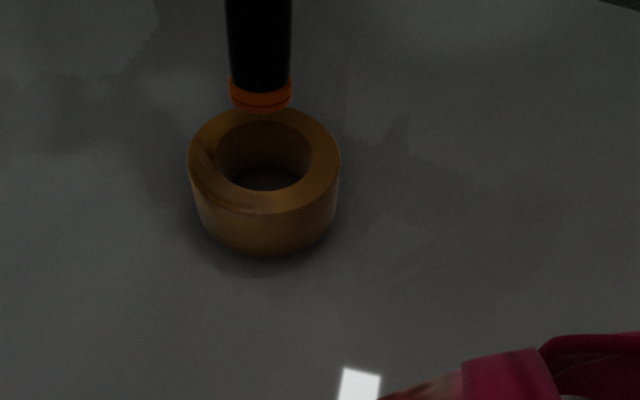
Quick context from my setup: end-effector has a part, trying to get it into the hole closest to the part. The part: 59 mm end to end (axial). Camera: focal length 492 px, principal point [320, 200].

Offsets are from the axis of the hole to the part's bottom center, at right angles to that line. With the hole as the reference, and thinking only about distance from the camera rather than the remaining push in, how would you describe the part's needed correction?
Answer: Closer to the camera
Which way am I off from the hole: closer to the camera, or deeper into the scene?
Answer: Deeper into the scene.
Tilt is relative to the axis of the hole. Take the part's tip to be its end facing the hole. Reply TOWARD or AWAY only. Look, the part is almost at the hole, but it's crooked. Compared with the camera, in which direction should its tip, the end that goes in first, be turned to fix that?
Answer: AWAY
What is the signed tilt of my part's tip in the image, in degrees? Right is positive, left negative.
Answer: -2°
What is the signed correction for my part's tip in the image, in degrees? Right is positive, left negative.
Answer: 2°
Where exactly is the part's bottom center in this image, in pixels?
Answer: [260, 97]
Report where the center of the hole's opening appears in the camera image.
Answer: [264, 153]
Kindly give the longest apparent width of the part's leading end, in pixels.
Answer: 62 px
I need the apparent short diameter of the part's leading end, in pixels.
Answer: 34 px
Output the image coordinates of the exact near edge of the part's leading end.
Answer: [262, 114]
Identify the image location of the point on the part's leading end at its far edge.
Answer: [259, 80]
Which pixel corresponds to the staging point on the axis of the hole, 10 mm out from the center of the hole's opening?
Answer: [262, 127]
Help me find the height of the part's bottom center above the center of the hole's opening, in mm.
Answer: 10.2 mm
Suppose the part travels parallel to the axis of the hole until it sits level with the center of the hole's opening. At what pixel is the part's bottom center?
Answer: [262, 123]
